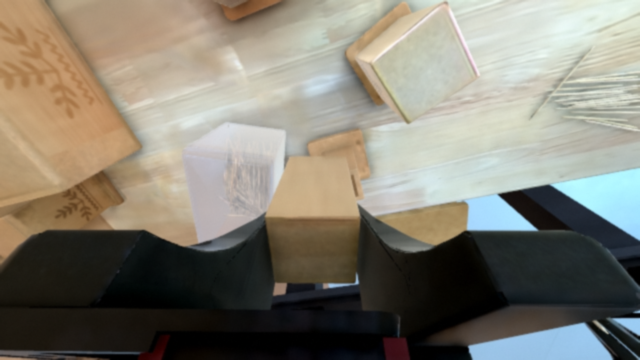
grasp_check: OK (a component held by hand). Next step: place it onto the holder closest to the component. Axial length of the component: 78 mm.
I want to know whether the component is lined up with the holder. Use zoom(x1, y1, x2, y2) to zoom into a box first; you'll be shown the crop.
zoom(190, 100, 430, 340)
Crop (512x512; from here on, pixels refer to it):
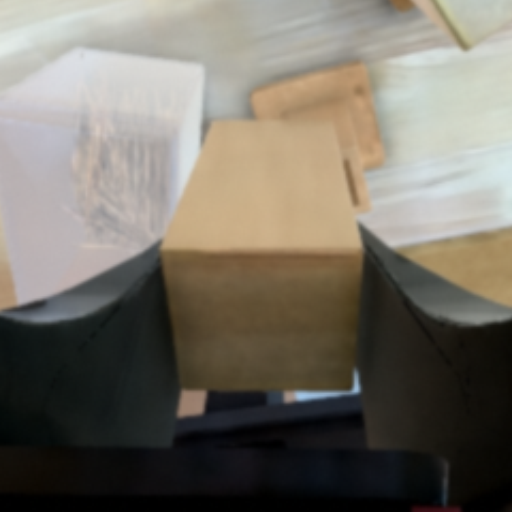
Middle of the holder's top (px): (326, 189)
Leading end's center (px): (273, 174)
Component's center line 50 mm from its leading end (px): (268, 254)
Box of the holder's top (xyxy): [276, 145, 373, 228]
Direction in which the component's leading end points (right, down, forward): [0.02, -0.43, 0.90]
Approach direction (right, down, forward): [0.03, -0.51, 0.86]
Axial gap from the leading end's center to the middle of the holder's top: 7.7 mm
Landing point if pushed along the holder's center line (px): (274, 164)
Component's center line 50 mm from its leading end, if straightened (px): (267, 266)
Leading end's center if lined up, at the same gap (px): (327, 200)
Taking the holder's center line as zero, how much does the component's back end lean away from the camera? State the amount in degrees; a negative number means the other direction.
-5
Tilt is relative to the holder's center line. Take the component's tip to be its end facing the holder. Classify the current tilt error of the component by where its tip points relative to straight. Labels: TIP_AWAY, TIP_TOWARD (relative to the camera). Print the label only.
TIP_AWAY
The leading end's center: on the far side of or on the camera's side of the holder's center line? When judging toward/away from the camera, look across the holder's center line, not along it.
Camera's side
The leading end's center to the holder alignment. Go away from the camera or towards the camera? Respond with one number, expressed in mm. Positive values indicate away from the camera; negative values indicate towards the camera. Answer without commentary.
12.1
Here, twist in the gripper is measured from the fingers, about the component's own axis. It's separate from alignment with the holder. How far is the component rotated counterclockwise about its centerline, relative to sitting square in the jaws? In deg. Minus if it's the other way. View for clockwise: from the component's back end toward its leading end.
1
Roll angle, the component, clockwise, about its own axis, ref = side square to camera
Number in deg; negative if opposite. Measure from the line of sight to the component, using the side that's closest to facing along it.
-4
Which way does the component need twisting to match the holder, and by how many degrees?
Counterclockwise, 15°
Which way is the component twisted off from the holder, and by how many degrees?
Clockwise, 15°
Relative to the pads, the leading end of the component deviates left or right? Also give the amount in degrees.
0°
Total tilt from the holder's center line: 5°
